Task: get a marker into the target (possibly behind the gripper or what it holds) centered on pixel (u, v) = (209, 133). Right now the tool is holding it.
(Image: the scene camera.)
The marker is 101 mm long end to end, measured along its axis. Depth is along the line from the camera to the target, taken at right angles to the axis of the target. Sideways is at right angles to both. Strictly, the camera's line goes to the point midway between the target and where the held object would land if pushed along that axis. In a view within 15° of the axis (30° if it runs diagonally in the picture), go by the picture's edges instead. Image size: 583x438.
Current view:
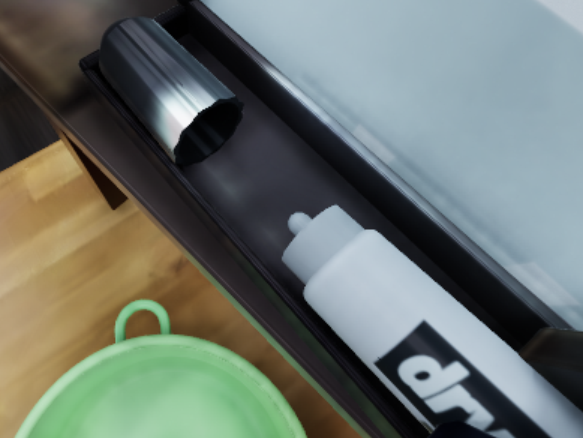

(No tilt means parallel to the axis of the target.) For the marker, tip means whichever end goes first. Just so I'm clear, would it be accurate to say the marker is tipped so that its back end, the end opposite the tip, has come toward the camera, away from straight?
Yes
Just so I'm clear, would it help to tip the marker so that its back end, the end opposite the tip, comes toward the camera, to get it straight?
No
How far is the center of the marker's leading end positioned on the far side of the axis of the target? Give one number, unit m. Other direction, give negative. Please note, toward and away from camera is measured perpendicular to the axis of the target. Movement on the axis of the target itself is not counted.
0.0016
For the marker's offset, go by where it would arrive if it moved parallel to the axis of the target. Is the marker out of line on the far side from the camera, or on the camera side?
On the far side from the camera, 1.6 mm.
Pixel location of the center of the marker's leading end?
(291, 215)
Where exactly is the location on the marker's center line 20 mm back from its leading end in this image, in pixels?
(374, 295)
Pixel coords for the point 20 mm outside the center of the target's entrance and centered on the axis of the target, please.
(275, 202)
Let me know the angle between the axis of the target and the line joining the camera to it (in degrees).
63
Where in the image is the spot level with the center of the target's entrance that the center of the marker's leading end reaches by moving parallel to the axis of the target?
(213, 134)
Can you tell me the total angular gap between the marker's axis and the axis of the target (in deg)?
6
